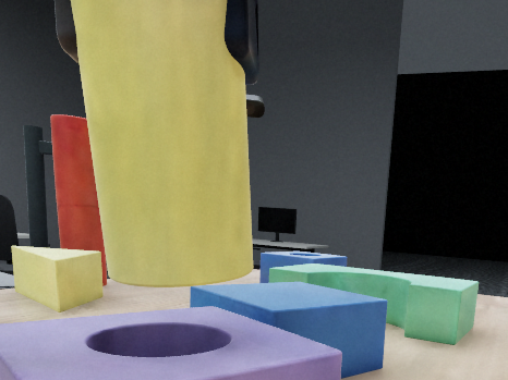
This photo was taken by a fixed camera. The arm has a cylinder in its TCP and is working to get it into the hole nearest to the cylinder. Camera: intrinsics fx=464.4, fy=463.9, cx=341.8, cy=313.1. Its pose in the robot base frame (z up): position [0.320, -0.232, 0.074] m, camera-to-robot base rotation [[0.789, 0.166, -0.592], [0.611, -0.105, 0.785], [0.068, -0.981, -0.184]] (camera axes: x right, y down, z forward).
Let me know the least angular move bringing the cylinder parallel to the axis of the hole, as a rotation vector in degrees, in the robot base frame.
[-7, -2, 0]
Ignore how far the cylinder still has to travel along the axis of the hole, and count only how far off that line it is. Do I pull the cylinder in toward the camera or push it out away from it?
Push it out away from the camera, 3 mm.
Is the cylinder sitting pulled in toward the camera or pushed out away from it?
Pulled in toward the camera, 3 mm.
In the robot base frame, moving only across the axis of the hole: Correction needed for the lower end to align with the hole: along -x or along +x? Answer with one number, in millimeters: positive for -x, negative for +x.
6
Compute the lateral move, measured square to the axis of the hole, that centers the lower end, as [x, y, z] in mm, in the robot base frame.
[-5.7, -3.3, 0.0]
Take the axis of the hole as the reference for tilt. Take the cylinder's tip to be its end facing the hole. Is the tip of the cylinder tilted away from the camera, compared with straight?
Yes
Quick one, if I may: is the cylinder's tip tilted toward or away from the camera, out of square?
Away
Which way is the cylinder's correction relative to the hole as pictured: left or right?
Left
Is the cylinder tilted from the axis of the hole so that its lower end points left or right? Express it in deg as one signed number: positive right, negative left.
5
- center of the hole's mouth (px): (162, 337)
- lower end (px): (184, 272)
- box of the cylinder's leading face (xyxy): [108, 259, 253, 288]
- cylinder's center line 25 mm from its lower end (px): (176, 179)
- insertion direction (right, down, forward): [-0.07, 0.98, 0.18]
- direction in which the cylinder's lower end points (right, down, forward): [-0.01, 0.96, 0.29]
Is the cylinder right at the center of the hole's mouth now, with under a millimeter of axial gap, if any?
no
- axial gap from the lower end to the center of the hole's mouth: 20 mm
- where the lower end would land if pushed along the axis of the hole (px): (183, 340)
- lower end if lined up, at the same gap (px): (162, 270)
